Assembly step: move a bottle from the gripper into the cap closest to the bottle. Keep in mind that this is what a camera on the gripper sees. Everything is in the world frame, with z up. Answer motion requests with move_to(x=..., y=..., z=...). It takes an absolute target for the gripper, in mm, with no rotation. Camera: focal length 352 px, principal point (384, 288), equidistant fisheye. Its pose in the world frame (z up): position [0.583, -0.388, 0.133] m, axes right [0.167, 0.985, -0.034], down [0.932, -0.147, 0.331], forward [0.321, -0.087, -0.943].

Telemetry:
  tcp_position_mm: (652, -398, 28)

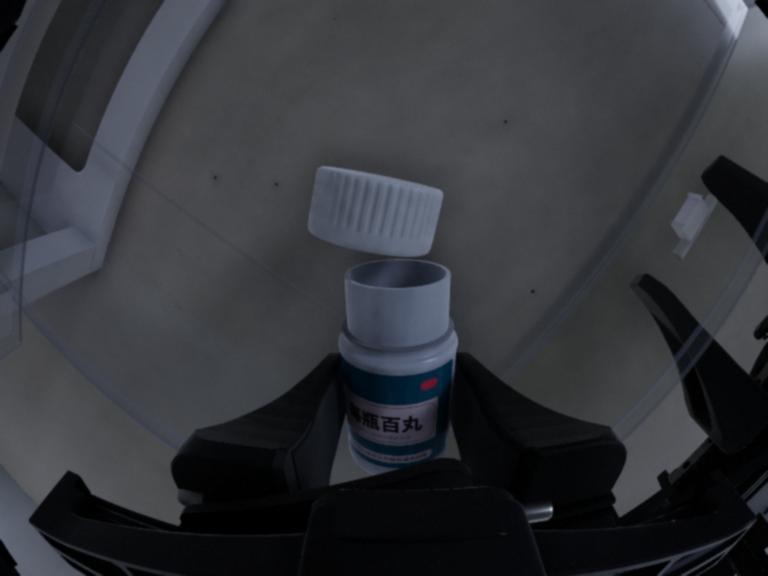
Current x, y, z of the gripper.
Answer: (652, -398, 28)
